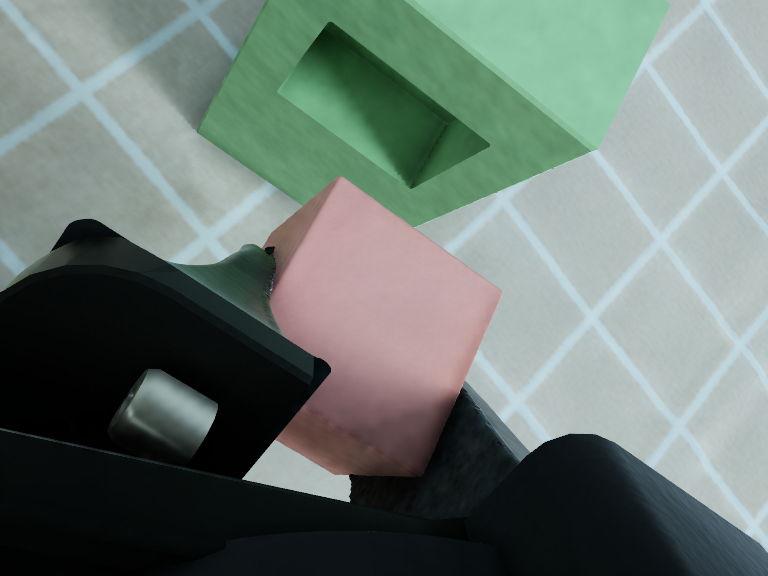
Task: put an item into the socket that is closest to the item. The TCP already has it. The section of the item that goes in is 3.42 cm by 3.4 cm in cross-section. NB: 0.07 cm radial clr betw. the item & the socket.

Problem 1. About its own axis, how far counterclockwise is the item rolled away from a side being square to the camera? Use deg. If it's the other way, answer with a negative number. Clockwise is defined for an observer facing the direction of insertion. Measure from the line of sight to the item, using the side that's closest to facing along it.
-16
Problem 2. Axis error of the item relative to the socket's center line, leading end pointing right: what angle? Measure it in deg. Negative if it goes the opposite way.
-1
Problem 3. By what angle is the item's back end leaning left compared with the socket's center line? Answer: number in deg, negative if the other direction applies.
-1
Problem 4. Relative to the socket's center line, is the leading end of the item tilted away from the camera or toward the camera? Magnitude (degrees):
6° away
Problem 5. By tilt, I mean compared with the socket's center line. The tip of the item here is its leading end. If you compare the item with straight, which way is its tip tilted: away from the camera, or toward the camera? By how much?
Away from the camera, 6 degrees
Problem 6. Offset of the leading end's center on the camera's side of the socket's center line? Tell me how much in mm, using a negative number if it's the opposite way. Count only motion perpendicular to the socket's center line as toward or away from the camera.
+4.5
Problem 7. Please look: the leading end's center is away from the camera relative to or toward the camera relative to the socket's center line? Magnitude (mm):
4.5 mm toward
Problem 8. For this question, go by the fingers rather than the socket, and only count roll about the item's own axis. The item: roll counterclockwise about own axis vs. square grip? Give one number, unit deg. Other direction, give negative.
+1
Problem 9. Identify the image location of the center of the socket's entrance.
(375, 116)
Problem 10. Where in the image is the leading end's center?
(380, 258)
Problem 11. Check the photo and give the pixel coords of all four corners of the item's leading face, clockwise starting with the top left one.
(272, 229), (340, 171), (506, 291), (410, 323)
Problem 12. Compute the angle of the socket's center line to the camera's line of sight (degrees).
63
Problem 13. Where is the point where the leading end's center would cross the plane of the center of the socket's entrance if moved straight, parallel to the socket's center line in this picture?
(444, 145)
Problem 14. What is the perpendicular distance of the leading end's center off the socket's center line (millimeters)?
14.9
